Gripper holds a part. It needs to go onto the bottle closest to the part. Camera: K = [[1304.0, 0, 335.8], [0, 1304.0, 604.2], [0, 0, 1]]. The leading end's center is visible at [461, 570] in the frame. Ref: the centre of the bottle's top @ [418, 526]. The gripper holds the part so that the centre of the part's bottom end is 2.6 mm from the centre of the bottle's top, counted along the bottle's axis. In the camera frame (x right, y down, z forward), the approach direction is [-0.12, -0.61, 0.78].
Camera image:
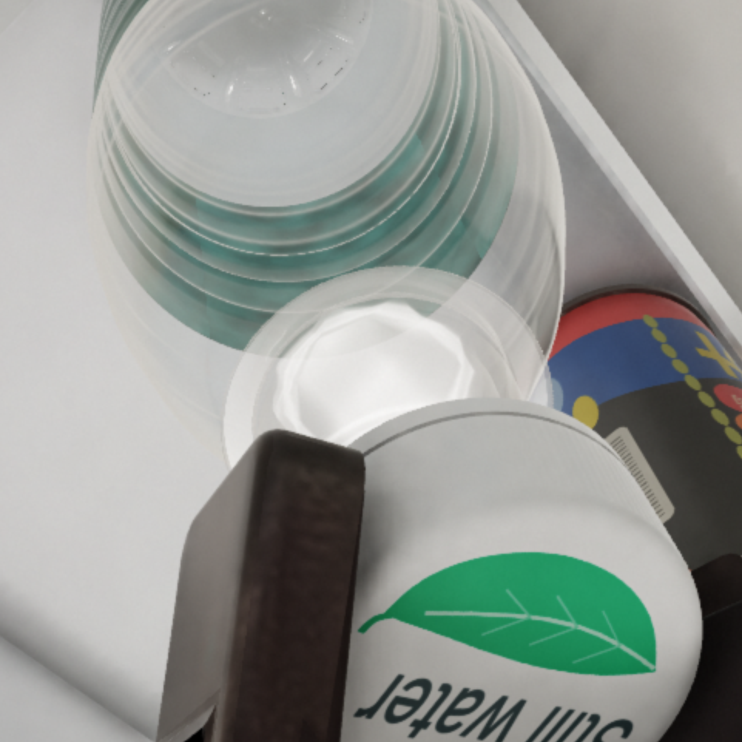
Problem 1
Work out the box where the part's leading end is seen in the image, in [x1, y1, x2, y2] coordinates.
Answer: [272, 396, 643, 720]

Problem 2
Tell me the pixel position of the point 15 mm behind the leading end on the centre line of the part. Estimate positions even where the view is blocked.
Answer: [506, 673]

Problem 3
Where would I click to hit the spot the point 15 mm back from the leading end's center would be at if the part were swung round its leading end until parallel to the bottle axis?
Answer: [499, 685]

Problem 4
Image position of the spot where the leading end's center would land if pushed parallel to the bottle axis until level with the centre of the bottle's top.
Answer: [455, 553]

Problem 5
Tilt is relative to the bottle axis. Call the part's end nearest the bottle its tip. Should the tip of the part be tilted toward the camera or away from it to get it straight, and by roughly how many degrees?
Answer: Toward the camera, 4°

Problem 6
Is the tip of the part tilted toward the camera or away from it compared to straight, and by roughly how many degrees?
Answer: Away from the camera, 4°

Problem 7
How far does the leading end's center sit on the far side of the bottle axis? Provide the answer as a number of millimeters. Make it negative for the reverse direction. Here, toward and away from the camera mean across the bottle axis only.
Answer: 4.0

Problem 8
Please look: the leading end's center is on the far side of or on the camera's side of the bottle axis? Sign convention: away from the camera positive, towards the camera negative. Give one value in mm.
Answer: 4.0

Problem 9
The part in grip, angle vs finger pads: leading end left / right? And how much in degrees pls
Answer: 0°

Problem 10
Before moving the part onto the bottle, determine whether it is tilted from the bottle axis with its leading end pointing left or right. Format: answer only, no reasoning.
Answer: left

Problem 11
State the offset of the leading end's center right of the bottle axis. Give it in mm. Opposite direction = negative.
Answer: 2.3

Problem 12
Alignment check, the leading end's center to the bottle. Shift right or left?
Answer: left

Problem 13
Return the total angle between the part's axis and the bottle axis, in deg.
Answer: 5°
